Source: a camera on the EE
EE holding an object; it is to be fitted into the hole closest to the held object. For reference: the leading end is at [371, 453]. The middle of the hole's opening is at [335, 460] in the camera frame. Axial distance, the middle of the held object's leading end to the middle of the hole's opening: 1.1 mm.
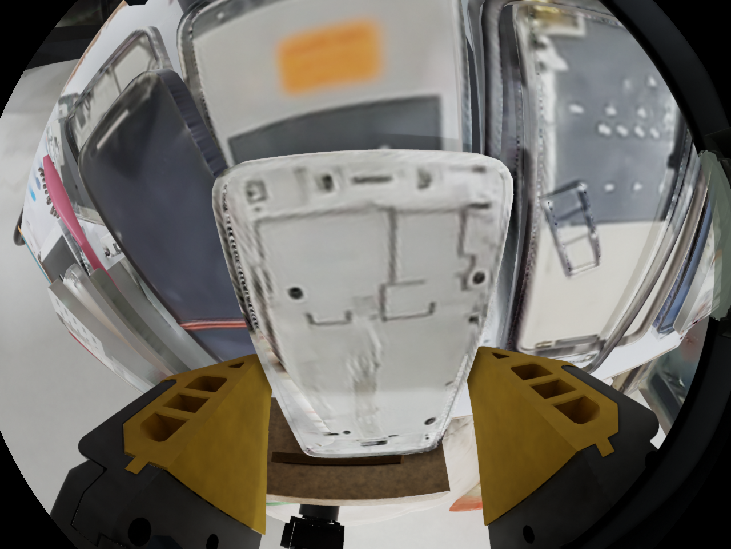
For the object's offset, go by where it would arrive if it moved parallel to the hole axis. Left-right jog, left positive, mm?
20.0 mm
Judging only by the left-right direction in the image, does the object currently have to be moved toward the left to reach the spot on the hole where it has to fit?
Yes
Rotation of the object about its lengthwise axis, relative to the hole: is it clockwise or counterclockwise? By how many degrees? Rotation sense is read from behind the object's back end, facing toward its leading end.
Counterclockwise, 0.7 degrees
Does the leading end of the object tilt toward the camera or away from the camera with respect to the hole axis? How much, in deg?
Toward, 5.1 degrees
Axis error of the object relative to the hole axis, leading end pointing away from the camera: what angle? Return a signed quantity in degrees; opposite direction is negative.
-5.1
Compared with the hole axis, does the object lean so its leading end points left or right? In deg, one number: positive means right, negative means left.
-2.4
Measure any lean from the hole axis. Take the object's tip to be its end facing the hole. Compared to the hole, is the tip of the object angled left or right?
Left.
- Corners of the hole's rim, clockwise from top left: [272, 451], [403, 452], [404, 463], [270, 462]
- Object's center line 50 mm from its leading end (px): [370, 407]
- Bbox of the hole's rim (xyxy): [270, 451, 404, 463]
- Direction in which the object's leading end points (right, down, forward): [0.03, 0.86, 0.51]
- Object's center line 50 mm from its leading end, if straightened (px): [368, 417]
